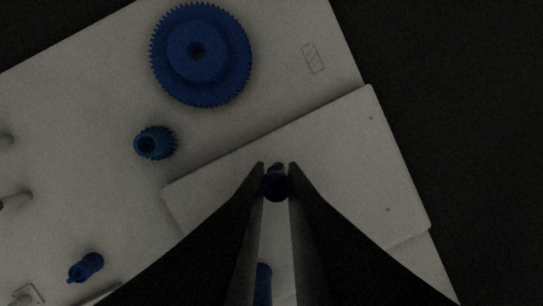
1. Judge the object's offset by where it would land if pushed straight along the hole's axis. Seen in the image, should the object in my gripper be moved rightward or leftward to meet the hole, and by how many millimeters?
Rightward, 4 mm

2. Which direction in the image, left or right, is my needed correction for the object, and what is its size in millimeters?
Right, 4 mm

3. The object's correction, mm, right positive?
4 mm

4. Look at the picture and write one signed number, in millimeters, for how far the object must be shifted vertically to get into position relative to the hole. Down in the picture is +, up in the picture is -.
+2 mm

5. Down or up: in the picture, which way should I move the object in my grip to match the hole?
down
